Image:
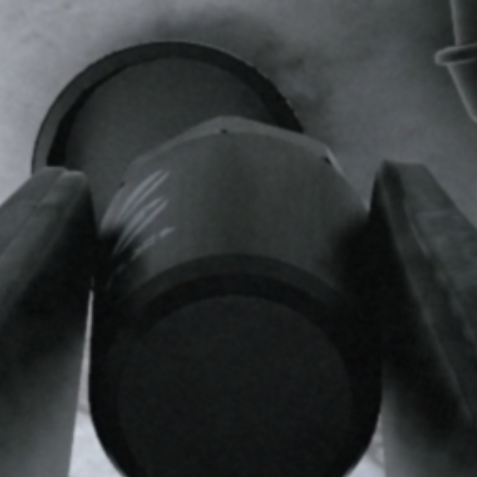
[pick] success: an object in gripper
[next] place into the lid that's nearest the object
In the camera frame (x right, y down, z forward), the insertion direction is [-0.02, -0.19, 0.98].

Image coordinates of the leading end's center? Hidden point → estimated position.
(238, 244)
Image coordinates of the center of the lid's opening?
(171, 181)
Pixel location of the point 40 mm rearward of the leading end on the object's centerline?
(235, 399)
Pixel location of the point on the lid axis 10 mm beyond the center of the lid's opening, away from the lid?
(167, 200)
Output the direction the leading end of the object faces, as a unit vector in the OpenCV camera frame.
[-0.03, -0.24, 0.97]
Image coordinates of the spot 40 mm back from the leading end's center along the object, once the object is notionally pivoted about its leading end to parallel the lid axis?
(233, 377)
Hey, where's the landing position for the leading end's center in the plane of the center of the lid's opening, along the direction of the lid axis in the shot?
(239, 189)
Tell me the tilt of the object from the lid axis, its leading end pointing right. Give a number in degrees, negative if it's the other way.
0
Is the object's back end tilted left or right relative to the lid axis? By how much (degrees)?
0°
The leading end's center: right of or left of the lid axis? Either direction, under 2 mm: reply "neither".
right
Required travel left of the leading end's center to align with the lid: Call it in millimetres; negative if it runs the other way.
8.8
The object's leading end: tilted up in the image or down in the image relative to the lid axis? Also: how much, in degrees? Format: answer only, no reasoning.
up, 3°
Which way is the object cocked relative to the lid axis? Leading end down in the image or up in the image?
up
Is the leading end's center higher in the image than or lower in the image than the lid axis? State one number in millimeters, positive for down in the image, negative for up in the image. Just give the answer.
1.2
